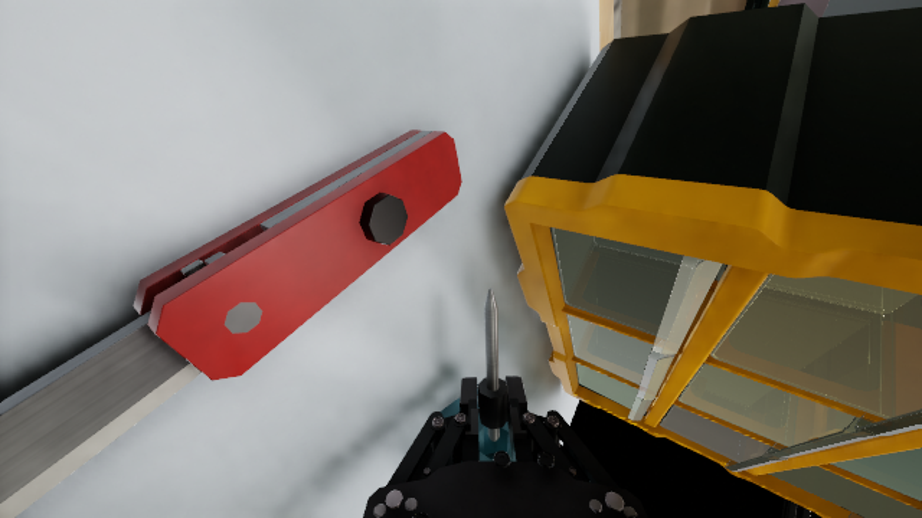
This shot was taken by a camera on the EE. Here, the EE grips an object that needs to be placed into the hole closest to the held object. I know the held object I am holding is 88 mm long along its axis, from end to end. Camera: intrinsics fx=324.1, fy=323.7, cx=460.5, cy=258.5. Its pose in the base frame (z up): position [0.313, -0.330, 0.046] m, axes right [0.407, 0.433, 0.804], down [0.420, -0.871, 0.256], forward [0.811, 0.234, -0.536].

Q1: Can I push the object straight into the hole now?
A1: Not yet. Tilt the object's rear end 8.5° toward the viewer, pivoting on its leading end. Then push it straight in.
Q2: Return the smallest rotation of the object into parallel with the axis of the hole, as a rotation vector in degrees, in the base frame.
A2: [3, 4, 7]
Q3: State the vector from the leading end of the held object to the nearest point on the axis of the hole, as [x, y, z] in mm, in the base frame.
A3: [0.0, 0.0, -0.2]
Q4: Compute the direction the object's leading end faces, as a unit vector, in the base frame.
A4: [0.70, -0.70, 0.09]
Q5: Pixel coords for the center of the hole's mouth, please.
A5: (493, 441)
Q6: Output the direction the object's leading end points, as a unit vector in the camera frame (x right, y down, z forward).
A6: [0.05, 0.93, 0.36]
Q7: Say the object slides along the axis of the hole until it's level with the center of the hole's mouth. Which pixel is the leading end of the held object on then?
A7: (494, 441)
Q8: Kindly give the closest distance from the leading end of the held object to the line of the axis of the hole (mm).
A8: 0.2
